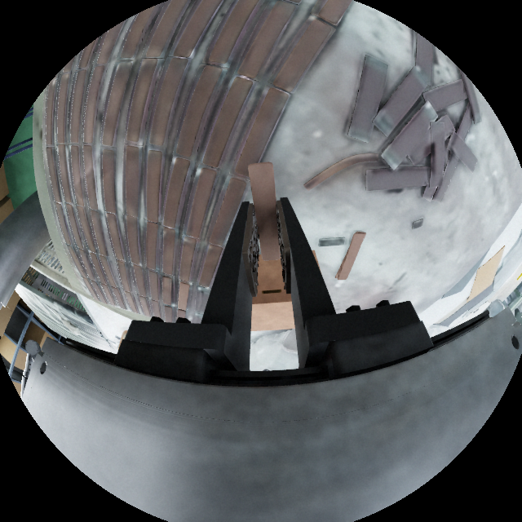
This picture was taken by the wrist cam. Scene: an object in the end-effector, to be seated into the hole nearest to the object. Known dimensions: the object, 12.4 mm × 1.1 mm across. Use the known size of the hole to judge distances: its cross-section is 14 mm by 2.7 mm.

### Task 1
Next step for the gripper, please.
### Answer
Move the object 2 mm to the left and 4 mm toward the viewer. Then push it straight in.
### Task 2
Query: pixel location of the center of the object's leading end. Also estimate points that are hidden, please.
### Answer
[271, 260]
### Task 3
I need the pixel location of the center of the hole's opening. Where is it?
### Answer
[271, 291]
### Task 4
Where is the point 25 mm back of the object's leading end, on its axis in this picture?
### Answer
[268, 230]
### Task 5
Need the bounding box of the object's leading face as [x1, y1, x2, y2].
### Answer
[262, 259, 280, 261]
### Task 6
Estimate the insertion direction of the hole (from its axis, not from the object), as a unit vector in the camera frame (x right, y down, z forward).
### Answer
[0.12, 0.71, 0.70]
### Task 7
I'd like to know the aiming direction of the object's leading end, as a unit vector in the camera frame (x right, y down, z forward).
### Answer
[0.11, 0.71, 0.69]
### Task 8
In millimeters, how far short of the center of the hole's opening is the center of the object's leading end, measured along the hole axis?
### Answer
30 mm
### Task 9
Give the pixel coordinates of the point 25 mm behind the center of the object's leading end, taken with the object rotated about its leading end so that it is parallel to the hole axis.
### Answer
[267, 230]
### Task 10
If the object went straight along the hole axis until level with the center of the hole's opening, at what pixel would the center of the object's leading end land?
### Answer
[274, 287]
